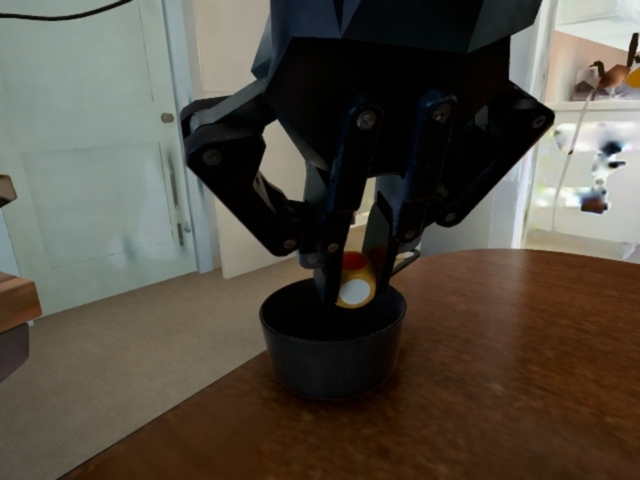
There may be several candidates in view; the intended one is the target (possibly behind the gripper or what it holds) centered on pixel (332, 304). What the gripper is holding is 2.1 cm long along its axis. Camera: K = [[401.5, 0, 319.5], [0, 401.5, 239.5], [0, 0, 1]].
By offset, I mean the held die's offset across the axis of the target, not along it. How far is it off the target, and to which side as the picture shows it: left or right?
9.6 mm to the right
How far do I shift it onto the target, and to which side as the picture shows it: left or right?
9.6 mm to the left
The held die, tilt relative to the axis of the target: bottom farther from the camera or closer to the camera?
farther
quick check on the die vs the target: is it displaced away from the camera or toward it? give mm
toward the camera, 18.5 mm
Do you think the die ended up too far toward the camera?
Yes
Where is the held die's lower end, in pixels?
[349, 295]
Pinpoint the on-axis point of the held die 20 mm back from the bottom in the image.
[351, 263]
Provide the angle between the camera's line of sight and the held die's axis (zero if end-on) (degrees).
51°
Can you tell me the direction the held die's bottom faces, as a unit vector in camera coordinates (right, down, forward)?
[0.01, 0.85, 0.52]
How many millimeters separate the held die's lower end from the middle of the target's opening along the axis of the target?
14.2 mm
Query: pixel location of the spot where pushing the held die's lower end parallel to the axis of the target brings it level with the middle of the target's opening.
[350, 320]
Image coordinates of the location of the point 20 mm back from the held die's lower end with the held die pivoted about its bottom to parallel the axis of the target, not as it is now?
[349, 259]
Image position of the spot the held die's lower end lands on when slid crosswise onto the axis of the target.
[331, 281]
